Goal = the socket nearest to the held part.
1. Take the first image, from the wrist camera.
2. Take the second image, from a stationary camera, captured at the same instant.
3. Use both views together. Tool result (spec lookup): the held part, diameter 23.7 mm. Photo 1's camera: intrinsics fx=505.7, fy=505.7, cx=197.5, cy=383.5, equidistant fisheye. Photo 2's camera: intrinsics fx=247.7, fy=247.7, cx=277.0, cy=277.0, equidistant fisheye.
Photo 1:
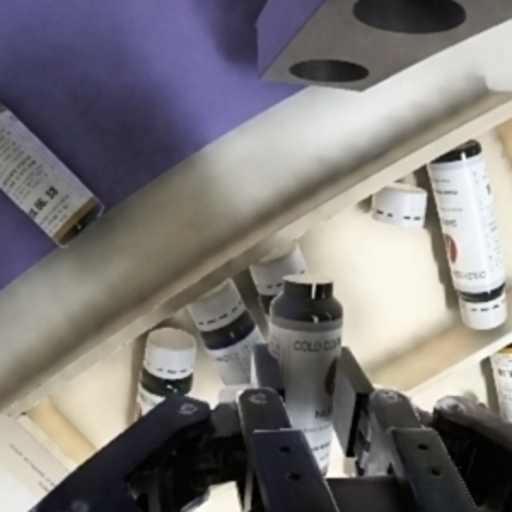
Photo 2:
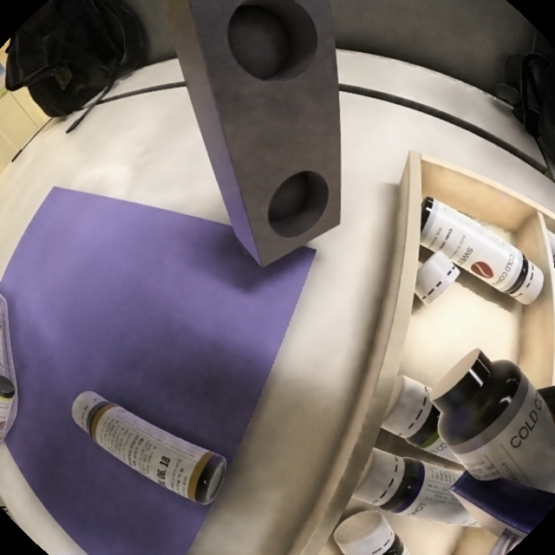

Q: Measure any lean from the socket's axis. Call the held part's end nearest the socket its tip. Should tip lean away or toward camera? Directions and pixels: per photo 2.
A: away
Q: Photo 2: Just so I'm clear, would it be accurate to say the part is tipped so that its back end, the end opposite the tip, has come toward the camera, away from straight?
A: No
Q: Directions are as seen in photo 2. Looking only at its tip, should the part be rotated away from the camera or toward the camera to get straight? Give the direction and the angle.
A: Away from the camera, 4°
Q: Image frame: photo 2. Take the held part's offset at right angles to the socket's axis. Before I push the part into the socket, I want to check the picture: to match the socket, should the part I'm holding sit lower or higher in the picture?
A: higher
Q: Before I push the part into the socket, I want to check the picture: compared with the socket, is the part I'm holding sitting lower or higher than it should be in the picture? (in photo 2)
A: lower
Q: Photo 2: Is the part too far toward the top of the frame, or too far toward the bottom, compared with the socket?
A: Too far toward the bottom
